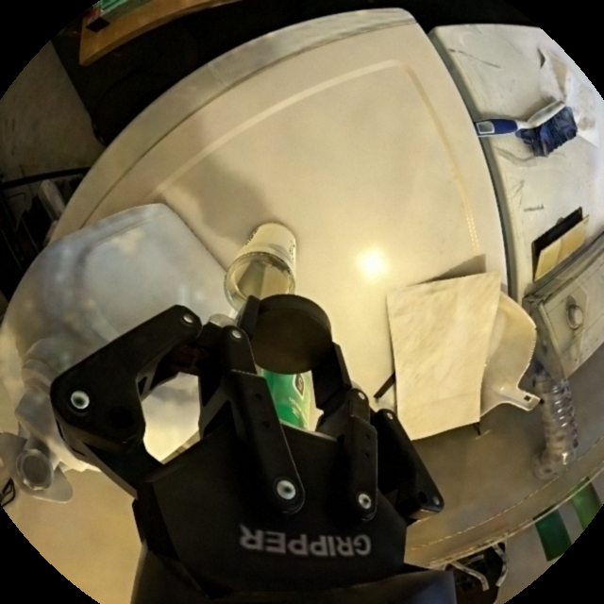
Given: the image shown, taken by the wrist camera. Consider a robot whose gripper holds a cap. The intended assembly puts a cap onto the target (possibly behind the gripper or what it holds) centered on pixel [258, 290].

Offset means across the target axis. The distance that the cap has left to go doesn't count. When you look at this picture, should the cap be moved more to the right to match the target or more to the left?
left
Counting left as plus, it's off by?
-21.5 mm
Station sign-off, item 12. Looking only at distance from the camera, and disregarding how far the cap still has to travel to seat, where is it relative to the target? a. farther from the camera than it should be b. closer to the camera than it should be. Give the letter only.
a
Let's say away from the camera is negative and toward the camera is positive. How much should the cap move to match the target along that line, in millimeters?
+13.1 mm
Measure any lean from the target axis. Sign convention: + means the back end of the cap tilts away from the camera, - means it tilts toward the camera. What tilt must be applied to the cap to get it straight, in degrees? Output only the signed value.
-5
